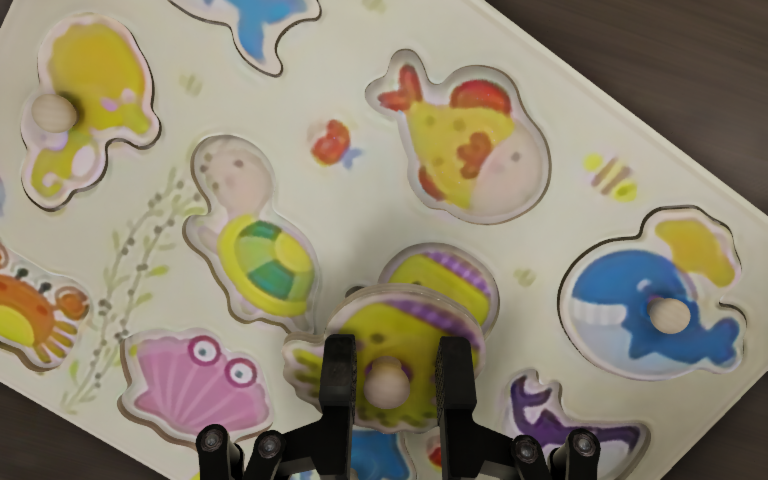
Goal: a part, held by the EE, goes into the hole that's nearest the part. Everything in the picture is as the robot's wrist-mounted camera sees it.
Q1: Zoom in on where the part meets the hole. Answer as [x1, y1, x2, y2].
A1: [220, 120, 580, 480]
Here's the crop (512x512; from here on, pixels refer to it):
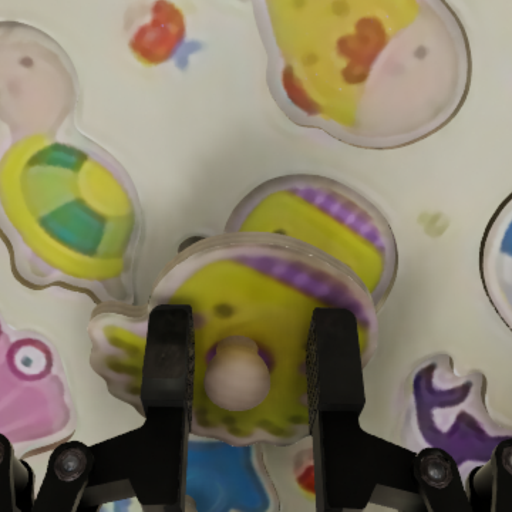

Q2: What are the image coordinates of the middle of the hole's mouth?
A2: (289, 285)

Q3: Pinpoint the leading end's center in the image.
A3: (236, 347)

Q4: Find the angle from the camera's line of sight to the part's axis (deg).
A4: 46°

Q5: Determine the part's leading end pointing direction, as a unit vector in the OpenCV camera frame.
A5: [0.01, -0.52, 0.85]

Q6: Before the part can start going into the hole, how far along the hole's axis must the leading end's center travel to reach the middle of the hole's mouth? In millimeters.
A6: 40.2 mm

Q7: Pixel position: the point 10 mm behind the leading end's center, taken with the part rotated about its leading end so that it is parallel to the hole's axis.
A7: (235, 372)

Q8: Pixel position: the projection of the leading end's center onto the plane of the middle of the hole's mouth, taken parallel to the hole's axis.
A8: (237, 275)

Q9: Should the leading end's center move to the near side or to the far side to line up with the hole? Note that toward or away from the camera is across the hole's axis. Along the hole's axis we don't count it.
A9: Far side

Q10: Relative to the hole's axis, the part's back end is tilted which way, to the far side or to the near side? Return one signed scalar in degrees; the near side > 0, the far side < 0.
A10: -18

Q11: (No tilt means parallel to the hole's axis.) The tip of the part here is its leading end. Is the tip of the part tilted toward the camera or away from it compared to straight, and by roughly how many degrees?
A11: Toward the camera, 18°
